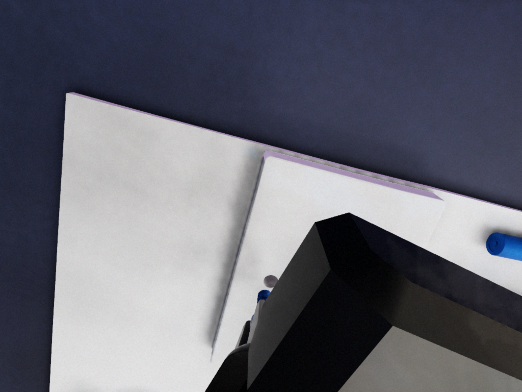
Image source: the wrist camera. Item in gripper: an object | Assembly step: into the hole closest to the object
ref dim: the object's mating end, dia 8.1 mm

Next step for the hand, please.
Swing the object's rear end 4° right, pivoting on its leading end. Shift the object 4 mm right and 1 mm away from the camera. Then guide it straight in.
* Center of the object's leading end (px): [264, 294]
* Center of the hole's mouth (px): [270, 281]
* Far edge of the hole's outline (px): [271, 287]
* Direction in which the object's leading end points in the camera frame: [0.06, -0.37, 0.93]
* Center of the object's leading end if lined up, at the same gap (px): [271, 295]
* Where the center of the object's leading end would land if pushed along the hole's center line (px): [264, 280]
